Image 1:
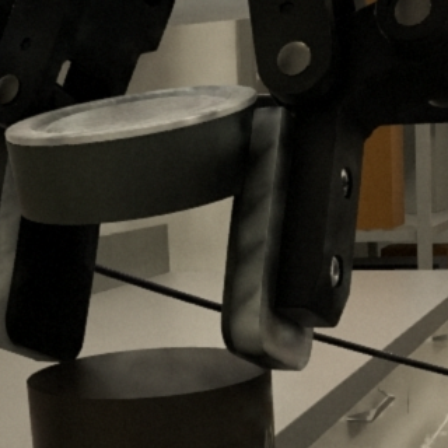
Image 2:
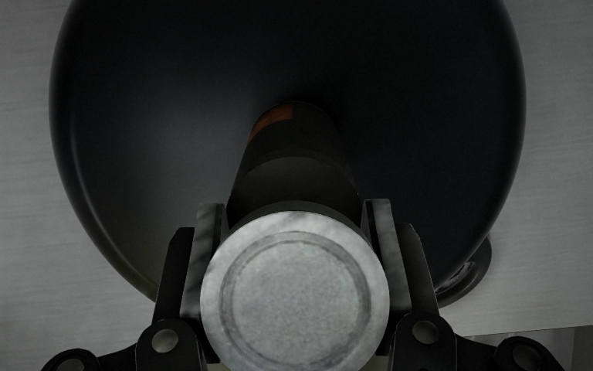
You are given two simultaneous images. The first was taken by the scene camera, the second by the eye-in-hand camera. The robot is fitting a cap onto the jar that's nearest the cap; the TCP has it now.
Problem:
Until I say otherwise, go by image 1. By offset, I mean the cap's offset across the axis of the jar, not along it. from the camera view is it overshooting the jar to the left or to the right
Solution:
to the right
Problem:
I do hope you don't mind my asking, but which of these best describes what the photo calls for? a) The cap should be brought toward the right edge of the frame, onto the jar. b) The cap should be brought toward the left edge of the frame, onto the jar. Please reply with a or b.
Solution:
b
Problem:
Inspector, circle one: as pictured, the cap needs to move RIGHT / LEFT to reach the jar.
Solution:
Left
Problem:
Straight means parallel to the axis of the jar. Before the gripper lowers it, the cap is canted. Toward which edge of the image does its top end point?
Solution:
Left
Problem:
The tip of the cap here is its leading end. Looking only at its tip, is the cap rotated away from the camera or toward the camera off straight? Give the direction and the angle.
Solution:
Away from the camera, 10°
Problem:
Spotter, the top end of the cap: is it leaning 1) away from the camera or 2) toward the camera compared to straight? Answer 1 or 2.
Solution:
2
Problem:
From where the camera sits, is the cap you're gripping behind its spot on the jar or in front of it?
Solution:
Behind
